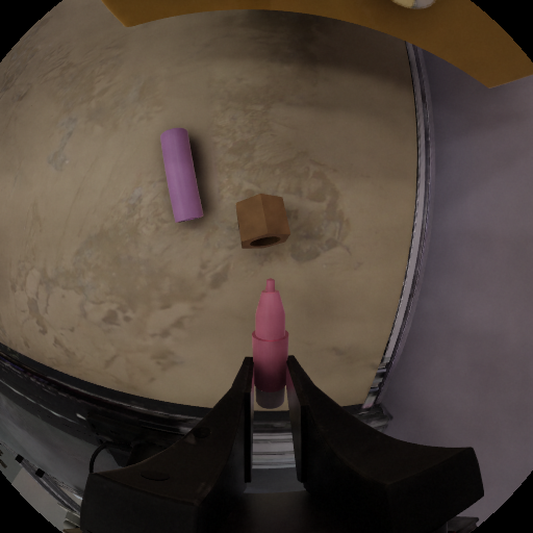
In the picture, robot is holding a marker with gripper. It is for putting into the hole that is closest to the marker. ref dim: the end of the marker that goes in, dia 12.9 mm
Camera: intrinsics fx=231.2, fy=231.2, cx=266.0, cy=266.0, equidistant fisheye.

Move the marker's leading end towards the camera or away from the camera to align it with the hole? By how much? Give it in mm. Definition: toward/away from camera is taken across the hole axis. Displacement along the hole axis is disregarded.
Can't tell exactly from this view: probably between 1.0 mm towards and 9.0 mm away. I'd look again from closer, or from another side.
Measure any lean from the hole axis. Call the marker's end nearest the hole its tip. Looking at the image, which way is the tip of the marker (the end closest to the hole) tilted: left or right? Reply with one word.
right
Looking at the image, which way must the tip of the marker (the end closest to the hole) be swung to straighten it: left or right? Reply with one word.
left
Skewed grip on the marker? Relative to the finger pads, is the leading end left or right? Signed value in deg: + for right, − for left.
1
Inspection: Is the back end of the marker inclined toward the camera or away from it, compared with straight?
The back end is inclined 15° away from the camera.
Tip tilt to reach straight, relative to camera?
15° away from the camera.
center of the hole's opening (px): (265, 241)
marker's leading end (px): (270, 278)
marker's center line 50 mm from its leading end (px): (270, 363)
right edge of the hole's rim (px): (280, 238)
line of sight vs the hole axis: 75°
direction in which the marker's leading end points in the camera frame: [0.00, -0.99, -0.12]
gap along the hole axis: 20.6 mm
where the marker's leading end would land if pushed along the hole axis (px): (263, 239)
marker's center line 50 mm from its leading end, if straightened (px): (287, 371)
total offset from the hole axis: 4.9 mm
